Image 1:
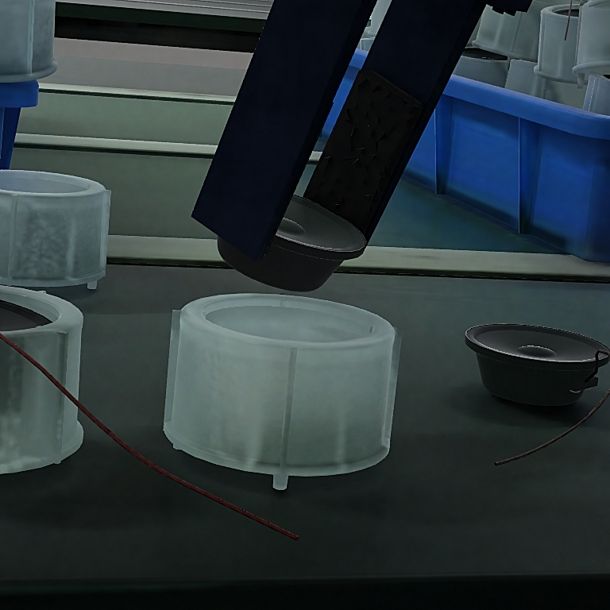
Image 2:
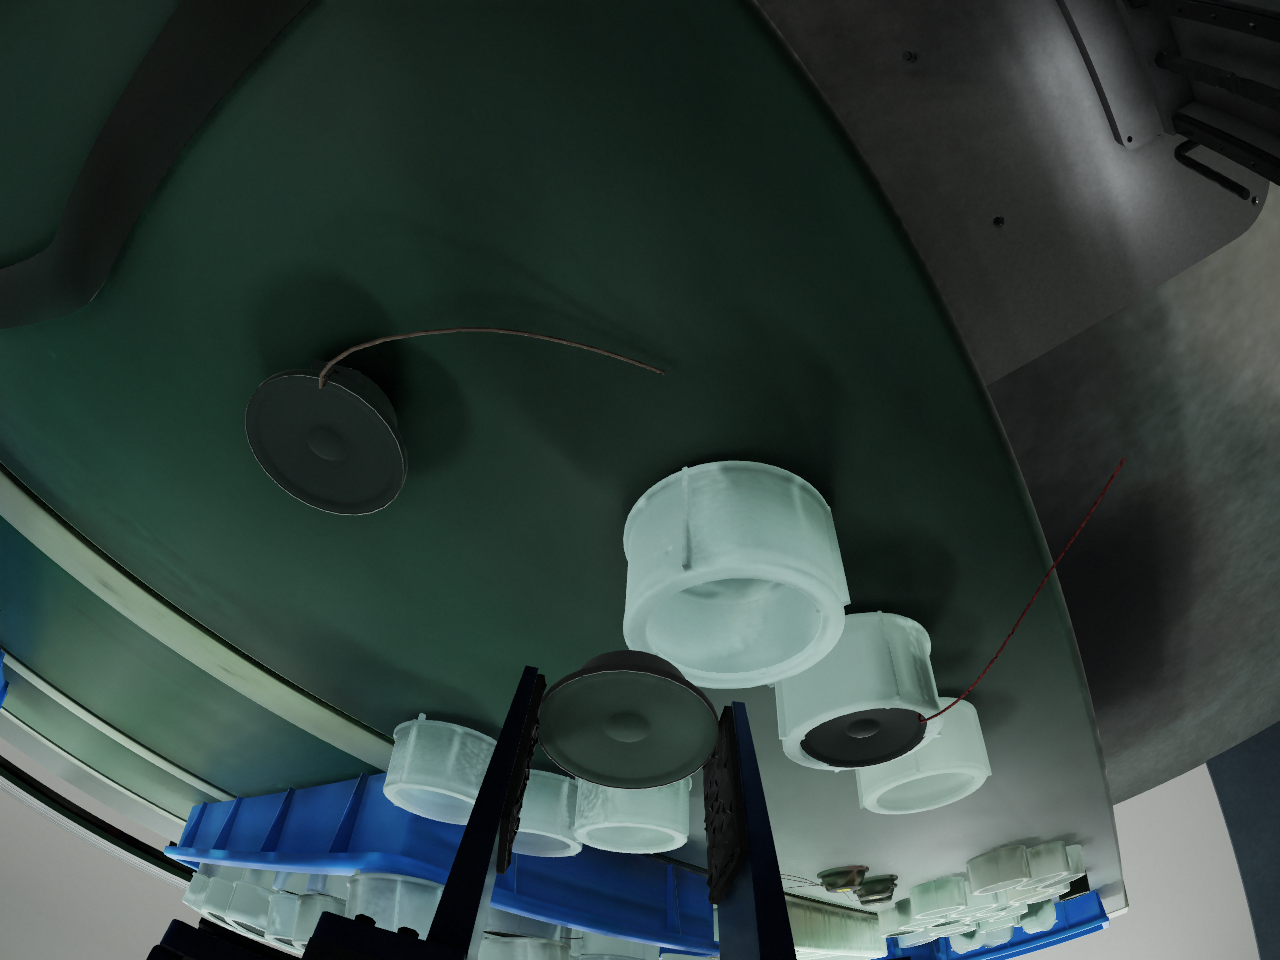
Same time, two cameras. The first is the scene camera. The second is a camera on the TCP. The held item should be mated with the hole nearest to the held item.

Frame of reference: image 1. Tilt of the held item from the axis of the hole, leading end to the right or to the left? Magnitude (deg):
Left, 15°

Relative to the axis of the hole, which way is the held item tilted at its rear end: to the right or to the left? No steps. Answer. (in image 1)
Right

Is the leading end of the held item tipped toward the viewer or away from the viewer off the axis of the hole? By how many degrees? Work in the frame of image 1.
Away, 7°

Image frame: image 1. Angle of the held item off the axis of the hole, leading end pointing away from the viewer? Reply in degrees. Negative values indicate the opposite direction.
7

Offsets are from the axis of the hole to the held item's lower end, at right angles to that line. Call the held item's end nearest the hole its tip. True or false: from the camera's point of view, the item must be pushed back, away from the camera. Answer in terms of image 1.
False

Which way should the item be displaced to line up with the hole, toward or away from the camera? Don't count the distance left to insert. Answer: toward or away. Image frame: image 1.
toward
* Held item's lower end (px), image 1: [267, 271]
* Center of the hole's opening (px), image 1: [288, 318]
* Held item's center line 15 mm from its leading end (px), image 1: [283, 228]
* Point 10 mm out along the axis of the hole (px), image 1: [291, 285]
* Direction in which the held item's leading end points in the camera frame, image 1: [-0.34, 0.88, 0.32]
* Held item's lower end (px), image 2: [630, 687]
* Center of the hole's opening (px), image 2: [734, 635]
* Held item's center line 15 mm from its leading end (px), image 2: [627, 724]
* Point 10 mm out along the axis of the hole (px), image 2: [736, 665]
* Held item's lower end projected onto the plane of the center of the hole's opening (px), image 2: [631, 671]
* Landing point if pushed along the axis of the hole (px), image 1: [266, 289]
